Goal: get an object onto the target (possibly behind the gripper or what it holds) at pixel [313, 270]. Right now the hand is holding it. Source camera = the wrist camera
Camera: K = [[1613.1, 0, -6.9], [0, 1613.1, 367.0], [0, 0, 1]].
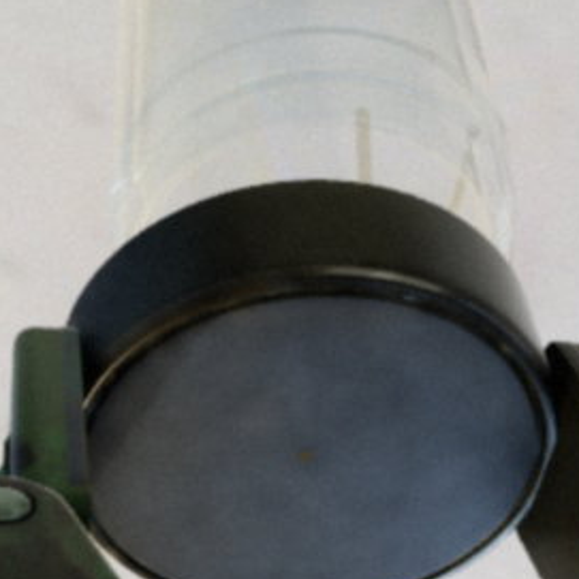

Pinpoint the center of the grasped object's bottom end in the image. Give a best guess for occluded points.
(292, 367)
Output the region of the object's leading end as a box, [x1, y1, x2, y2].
[58, 178, 533, 522]
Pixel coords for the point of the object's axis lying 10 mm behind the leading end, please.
(302, 433)
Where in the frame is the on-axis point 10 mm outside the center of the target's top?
(317, 331)
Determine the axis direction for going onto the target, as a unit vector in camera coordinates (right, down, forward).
[0.09, -0.71, 0.69]
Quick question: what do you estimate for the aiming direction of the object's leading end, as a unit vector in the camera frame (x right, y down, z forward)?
[0.03, -0.68, 0.73]
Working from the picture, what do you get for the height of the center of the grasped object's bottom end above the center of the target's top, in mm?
17
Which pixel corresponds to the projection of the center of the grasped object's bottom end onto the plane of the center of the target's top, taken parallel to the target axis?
(286, 260)
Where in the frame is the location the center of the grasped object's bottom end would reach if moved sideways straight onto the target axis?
(320, 377)
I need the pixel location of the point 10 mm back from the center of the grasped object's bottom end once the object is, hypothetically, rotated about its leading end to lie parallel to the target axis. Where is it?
(295, 436)
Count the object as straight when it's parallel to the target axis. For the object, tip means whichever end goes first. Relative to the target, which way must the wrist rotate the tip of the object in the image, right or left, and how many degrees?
Right, 3.9 degrees
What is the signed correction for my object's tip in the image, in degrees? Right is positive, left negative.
3.9°
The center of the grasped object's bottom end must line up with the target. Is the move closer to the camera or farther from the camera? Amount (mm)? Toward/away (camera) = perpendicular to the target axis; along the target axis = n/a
2 mm farther
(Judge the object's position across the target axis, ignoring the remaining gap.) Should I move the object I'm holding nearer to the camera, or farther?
I should move it farther.
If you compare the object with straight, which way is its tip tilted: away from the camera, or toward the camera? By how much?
Away from the camera, 2.4 degrees
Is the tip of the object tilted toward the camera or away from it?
away
